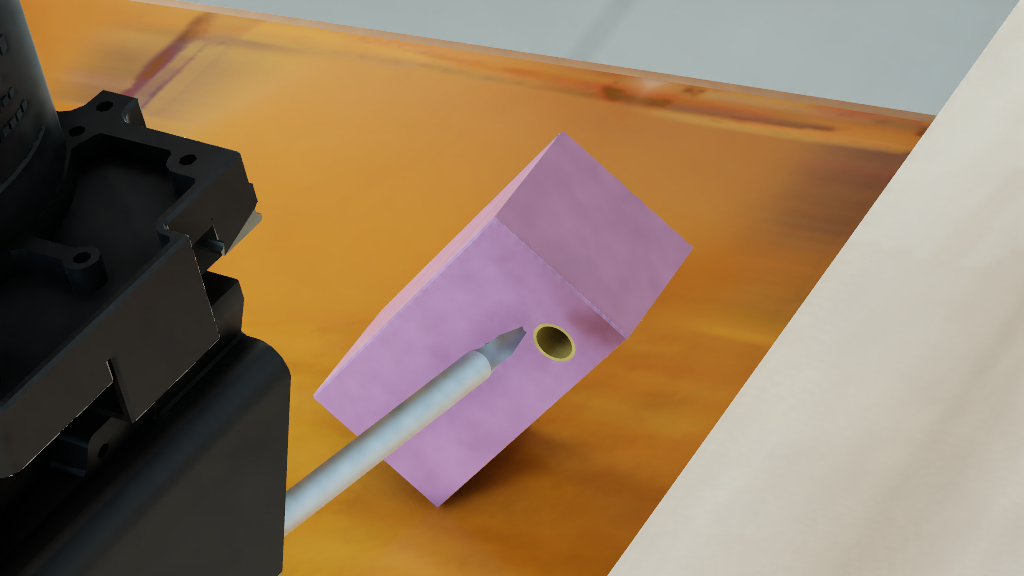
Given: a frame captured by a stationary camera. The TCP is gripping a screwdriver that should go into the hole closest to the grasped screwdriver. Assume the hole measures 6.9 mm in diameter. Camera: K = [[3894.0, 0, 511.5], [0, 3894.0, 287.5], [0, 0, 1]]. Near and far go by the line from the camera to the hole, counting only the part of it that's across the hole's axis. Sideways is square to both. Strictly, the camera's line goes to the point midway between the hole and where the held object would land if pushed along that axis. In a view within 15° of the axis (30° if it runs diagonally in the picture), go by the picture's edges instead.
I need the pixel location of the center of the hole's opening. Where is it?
(554, 342)
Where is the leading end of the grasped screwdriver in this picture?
(522, 330)
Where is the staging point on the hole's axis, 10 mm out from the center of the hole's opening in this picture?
(528, 376)
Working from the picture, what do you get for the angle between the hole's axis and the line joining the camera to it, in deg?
47.3°
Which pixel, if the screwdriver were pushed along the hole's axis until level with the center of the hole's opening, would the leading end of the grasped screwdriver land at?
(543, 303)
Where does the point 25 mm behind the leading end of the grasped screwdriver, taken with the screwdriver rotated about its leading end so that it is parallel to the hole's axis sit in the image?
(455, 418)
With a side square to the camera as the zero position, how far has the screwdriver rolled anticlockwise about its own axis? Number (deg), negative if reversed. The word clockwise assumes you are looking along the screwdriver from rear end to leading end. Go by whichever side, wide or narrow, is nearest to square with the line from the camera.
-3.8
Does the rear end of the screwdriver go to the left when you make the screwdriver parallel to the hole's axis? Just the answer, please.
No
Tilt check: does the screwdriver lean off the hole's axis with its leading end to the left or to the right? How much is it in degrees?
Right, 11.1°
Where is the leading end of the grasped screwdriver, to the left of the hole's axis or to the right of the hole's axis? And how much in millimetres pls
Left, 5.6 mm
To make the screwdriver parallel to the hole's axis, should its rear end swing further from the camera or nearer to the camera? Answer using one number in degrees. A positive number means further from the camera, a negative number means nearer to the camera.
1.2
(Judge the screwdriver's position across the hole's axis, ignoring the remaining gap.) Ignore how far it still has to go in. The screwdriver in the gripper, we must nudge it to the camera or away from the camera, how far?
Away from the camera, 6.2 mm.
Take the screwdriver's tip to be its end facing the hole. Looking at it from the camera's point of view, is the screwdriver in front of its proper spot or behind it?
front
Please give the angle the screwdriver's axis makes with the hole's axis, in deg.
11.2°
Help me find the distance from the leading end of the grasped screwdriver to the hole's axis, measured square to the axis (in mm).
8.4 mm
